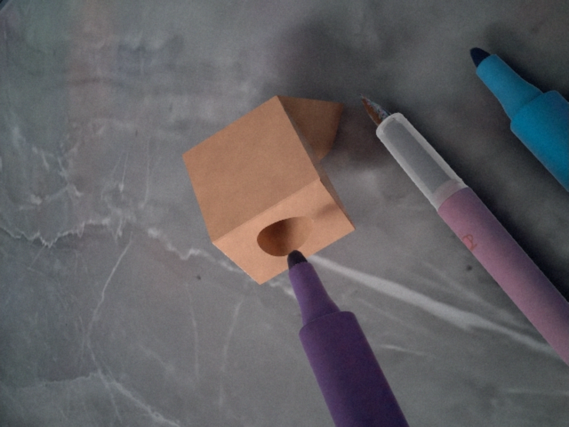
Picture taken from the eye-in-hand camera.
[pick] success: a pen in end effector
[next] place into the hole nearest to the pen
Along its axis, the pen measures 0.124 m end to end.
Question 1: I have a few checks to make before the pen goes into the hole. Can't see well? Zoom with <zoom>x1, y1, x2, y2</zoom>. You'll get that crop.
<zoom>130, 80, 420, 370</zoom>
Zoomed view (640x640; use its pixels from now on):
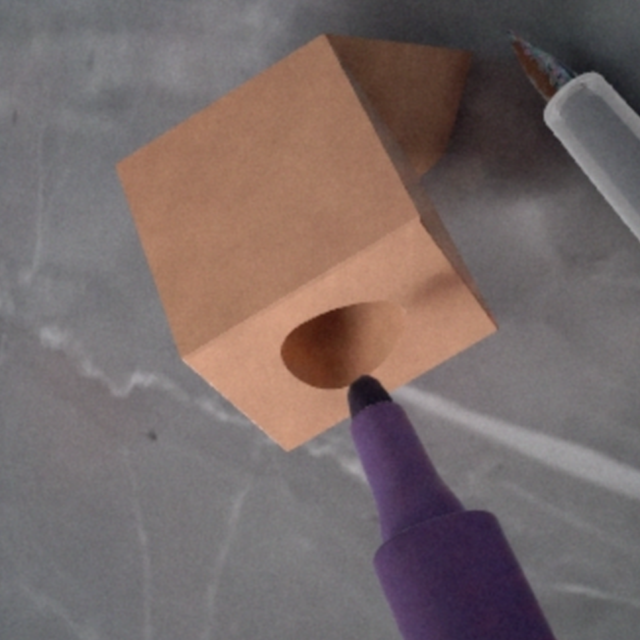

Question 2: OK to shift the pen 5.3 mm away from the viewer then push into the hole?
Yes. It's already straight, so go ahead.
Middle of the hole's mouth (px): (344, 345)
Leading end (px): (359, 375)
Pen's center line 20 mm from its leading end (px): (416, 503)
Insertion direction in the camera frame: [-0.32, -0.72, 0.62]
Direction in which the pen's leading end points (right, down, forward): [-0.33, -0.72, 0.62]
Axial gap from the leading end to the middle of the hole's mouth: 9.2 mm
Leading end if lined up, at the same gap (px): (367, 397)
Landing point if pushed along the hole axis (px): (336, 322)
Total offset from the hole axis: 5.3 mm
